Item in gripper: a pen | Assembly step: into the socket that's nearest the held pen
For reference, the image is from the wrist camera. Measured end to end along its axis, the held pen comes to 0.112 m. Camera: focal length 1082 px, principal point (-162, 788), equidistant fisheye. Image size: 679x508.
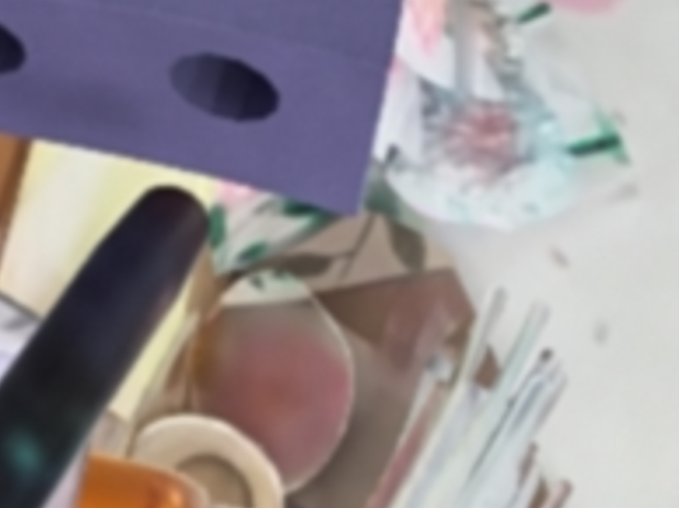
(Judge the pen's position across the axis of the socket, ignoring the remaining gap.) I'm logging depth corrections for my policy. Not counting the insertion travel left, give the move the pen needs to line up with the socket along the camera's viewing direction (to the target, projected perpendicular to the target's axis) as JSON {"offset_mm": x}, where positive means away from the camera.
{"offset_mm": -3.6}
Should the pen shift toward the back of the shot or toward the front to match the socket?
Toward the front
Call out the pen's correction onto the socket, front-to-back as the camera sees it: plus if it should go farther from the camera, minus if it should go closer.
-3.6 mm
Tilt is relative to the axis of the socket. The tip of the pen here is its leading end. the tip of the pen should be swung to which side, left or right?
left
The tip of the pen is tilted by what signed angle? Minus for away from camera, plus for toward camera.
-15°
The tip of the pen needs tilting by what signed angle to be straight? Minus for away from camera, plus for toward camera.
+15°
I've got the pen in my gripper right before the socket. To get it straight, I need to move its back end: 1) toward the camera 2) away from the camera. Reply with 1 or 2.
2
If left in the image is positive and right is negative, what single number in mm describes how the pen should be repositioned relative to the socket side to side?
-0.8 mm
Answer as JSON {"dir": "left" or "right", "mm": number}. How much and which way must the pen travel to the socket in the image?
{"dir": "right", "mm": 0.8}
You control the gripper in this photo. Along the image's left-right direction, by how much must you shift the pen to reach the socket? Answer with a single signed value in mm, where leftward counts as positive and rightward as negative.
-0.8 mm
